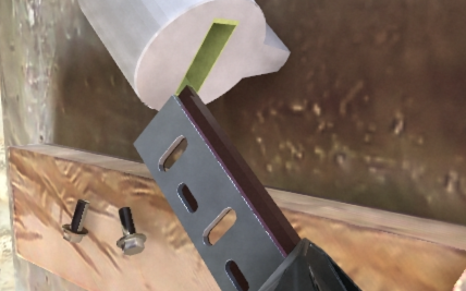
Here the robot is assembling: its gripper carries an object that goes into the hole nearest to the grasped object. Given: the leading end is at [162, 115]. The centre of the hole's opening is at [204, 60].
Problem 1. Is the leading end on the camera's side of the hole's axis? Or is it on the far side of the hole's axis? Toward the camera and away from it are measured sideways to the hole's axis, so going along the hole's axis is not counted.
Camera's side

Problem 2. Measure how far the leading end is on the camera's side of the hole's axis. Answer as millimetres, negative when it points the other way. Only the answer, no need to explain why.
9.4

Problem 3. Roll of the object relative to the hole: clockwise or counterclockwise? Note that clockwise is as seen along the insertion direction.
Clockwise

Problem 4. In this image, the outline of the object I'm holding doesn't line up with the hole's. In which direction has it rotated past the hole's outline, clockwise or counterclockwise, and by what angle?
Clockwise, 16°.

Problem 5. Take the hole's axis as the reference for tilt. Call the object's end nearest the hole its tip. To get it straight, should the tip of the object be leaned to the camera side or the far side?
Lean it 6° to the camera side.

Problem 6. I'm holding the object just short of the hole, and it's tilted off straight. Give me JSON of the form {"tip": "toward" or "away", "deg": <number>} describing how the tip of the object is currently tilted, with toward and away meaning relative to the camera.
{"tip": "away", "deg": 6}

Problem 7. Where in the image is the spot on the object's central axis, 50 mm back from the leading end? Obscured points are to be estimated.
[256, 259]

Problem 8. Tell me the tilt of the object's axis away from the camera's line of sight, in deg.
52°

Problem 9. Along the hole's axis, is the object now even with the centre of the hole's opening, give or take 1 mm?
No

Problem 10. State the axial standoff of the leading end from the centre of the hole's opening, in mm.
13.5 mm

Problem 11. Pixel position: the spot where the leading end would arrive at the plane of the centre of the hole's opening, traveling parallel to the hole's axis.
[139, 81]
